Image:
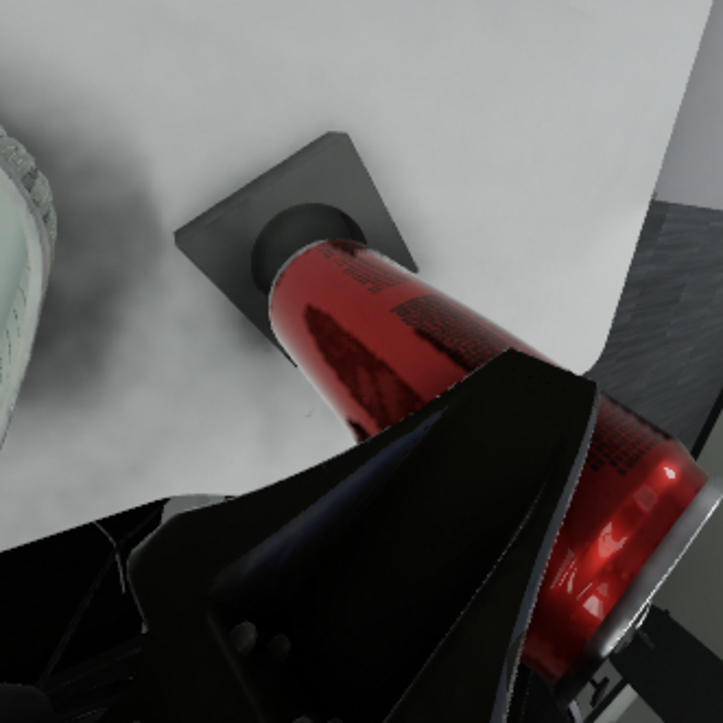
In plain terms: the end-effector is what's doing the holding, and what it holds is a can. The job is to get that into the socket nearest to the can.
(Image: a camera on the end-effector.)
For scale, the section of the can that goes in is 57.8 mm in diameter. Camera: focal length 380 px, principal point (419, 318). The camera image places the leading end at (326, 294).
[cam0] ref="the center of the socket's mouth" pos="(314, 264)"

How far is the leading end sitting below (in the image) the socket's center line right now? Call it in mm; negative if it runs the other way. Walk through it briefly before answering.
Leading end at (326, 294), socket at (314, 264)
Gap along the axis ≈ 28.3 mm
Pushed straight in, it lands at (308, 275)
Its miss has a component of 10.3 px down in the image
Scale that way ≈ 1.87 px/mm
Offset = 10.3 / 1.87 = 5.5 mm
Answer: 5.5
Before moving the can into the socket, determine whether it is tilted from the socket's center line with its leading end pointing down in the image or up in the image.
Up
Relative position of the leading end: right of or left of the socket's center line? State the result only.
Left
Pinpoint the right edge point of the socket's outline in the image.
(369, 254)
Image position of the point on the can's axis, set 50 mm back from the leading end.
(386, 349)
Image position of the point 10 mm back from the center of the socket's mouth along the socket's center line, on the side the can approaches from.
(321, 269)
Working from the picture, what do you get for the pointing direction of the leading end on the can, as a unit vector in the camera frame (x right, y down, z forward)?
[-0.60, -0.45, 0.66]
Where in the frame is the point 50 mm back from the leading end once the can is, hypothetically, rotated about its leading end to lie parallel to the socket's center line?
(374, 341)
